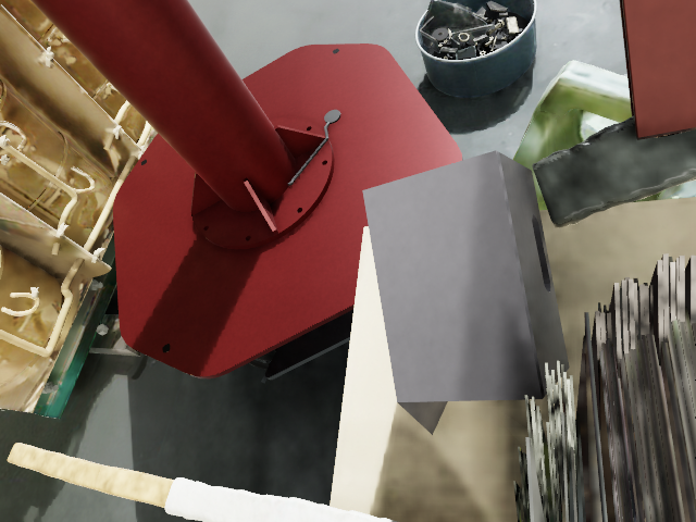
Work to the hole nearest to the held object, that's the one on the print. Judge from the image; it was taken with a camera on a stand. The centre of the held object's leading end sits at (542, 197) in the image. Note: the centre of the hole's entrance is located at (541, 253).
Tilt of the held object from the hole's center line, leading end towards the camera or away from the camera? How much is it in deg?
towards, 5 deg

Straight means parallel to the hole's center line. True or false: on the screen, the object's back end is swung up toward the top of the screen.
True

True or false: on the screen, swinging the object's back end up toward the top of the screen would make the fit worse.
True

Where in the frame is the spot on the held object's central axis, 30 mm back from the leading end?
(650, 154)

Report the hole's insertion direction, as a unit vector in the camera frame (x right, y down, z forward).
[-0.82, 0.17, 0.54]

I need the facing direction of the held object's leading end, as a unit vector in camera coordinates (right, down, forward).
[-0.82, 0.34, 0.47]

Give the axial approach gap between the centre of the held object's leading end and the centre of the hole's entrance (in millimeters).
3.2 mm

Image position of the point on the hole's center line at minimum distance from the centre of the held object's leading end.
(552, 251)

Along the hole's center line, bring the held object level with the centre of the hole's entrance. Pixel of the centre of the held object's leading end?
(531, 199)

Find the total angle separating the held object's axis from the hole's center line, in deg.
10 deg
